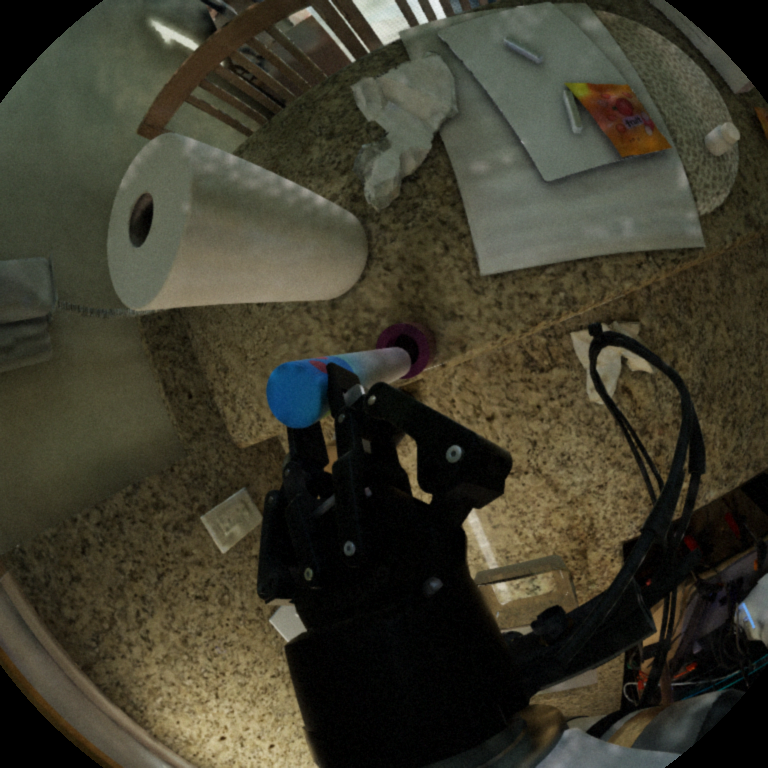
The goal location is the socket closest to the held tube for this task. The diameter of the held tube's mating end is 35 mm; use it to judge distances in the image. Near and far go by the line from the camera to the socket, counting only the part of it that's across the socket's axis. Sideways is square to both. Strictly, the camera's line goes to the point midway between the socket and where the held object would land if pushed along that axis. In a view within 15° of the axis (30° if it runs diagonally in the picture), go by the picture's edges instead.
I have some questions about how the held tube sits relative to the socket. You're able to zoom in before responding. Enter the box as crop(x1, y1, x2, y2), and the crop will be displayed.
crop(340, 310, 440, 410)
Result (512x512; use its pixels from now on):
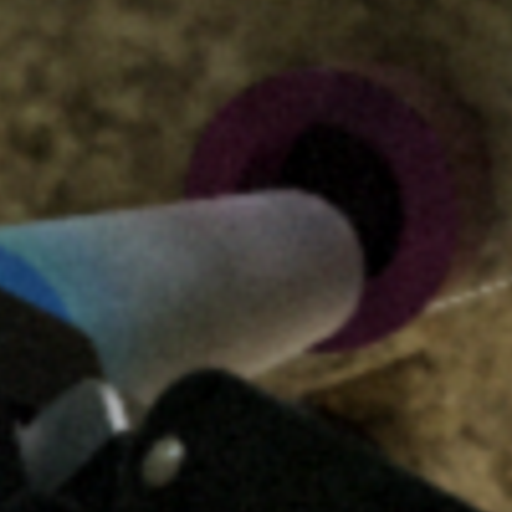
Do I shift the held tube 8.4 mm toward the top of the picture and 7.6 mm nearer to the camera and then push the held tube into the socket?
Not yet. Tilt the held tube's back end 2° toward the bottom of the picture and 5° further from the camera, pivoting on its leading end. Then make that move, and push it straight in.
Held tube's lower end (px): (288, 268)
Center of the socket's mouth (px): (316, 212)
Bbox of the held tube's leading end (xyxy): [214, 190, 364, 345]
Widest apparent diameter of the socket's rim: 180 px
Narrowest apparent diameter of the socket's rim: 169 px
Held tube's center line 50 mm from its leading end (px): (225, 292)
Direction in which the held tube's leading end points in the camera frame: [0.28, -0.15, 0.95]
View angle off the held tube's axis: 15°
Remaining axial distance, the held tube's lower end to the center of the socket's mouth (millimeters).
Hard to tell from this far: probably 4 to 43 mm. A closer look would settle it.
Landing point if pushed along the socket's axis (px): (304, 260)
